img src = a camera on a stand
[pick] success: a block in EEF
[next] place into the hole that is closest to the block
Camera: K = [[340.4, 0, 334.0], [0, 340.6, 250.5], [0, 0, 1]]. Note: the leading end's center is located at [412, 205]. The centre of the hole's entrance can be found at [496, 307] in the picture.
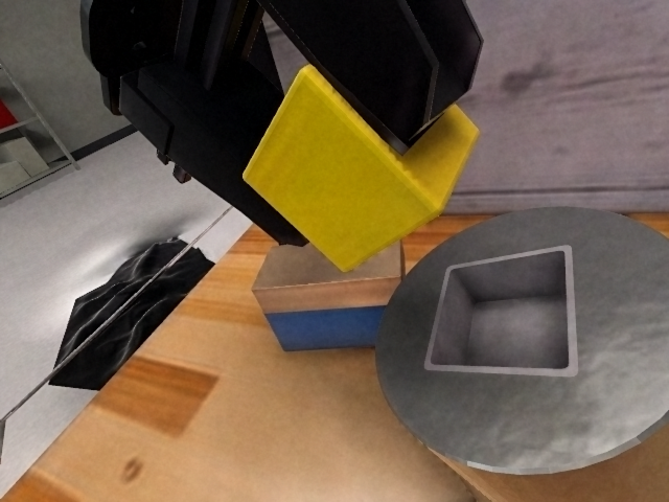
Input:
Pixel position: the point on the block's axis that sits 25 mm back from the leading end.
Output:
[322, 115]
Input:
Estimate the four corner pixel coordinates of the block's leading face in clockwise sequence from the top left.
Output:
[393, 200], [483, 131], [444, 214], [343, 275]
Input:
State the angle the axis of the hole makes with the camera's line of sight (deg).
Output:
42°
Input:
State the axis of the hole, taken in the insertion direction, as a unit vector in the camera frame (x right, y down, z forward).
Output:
[0.61, 0.66, 0.43]
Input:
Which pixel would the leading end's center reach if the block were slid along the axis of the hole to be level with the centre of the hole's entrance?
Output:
[488, 312]
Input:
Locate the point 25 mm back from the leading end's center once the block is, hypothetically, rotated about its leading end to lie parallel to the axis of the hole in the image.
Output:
[337, 100]
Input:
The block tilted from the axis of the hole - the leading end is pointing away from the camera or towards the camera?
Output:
towards
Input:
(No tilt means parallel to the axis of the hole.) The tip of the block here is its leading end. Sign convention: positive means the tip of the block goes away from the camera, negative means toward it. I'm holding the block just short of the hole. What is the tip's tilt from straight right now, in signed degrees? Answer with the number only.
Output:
-15
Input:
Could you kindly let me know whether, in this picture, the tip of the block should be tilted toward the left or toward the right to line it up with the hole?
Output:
The tip should be tilted toward the left.
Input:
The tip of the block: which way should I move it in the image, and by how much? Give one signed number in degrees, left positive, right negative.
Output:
9°
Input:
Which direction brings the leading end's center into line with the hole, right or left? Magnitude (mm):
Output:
right, 2 mm
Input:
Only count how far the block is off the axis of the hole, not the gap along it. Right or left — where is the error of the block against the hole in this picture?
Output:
Left
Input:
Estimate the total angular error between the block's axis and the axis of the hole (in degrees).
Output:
18°
